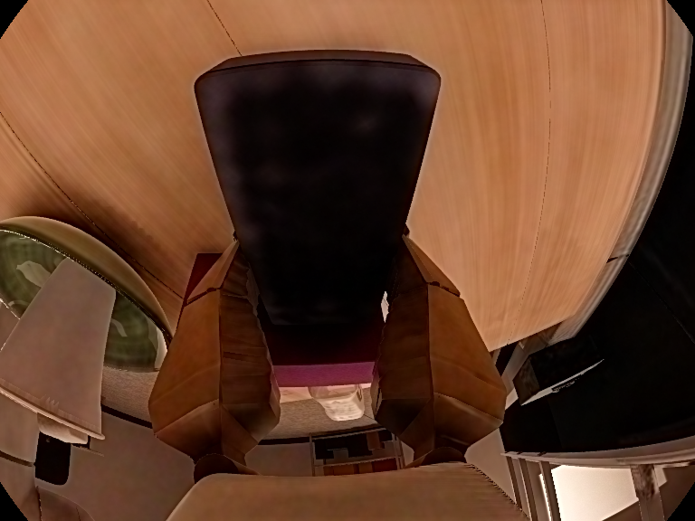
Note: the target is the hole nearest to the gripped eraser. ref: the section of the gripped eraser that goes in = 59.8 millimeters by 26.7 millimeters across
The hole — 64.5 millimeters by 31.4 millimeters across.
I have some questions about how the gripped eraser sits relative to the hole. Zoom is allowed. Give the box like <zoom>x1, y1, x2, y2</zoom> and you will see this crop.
<zoom>130, 10, 540, 420</zoom>
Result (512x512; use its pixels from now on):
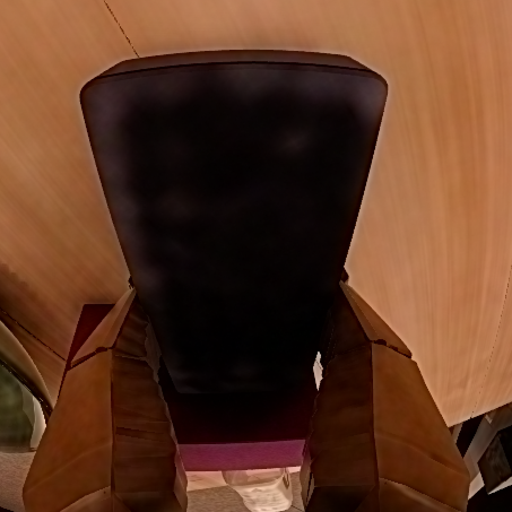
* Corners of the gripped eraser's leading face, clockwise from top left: [183, 346], [297, 342], [304, 390], [180, 395]
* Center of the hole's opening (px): [167, 373]
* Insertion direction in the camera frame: [-0.10, 0.67, 0.73]
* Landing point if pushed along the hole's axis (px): [240, 373]

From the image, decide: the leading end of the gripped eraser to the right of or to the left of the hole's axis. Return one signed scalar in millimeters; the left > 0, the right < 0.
-34.7

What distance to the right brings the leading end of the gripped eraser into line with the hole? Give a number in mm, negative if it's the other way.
-34.7

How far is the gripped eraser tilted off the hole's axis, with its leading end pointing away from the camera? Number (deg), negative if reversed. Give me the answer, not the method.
1

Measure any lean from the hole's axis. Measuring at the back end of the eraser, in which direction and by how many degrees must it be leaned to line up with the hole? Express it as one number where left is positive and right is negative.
-4°

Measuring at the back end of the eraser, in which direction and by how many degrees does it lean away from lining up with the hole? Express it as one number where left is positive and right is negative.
+4°
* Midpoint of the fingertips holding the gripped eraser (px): [238, 294]
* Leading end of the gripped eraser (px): [241, 368]
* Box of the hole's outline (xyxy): [98, 346, 237, 401]
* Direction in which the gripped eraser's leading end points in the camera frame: [-0.04, 0.65, 0.76]
